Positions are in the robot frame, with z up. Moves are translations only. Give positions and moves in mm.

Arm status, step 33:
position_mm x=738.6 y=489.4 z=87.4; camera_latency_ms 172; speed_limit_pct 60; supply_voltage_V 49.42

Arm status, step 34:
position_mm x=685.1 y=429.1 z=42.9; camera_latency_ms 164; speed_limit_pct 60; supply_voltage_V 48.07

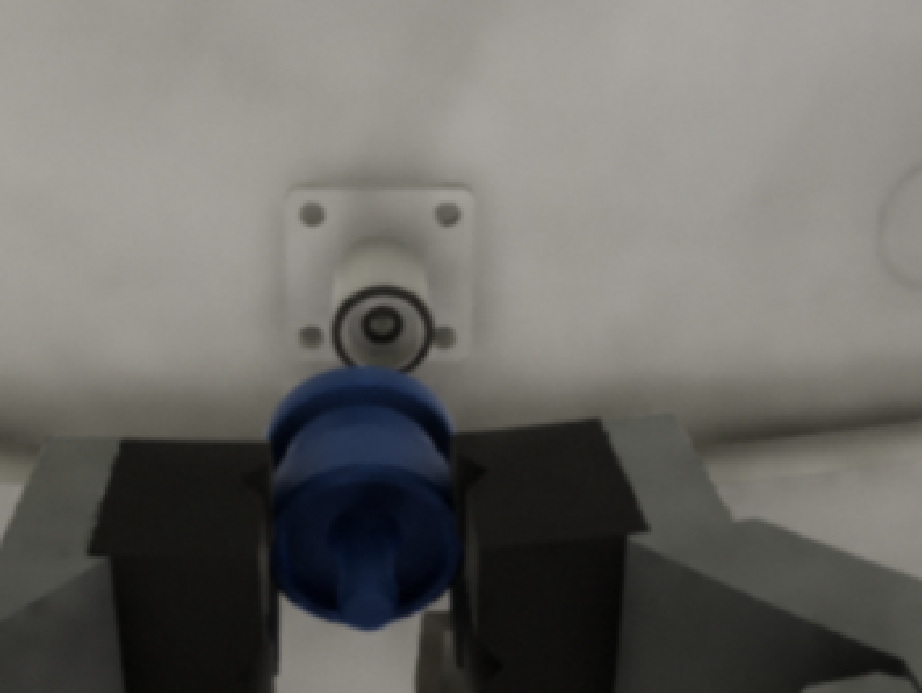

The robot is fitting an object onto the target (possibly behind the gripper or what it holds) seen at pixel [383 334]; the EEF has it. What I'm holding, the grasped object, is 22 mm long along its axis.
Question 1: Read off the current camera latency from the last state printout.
164 ms

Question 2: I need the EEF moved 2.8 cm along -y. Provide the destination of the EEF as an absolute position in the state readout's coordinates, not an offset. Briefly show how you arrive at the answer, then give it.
Now at x=685.1 y=429.1 z=42.9
Move by x=0.0 y=-28.0 z=0.0
x: 685.1 + 0.0 = 685.1
y: 429.1 - 28.0 = 401.1
z: 42.9 + 0.0 = 42.9
=> x=685.1 y=401.1 z=42.9
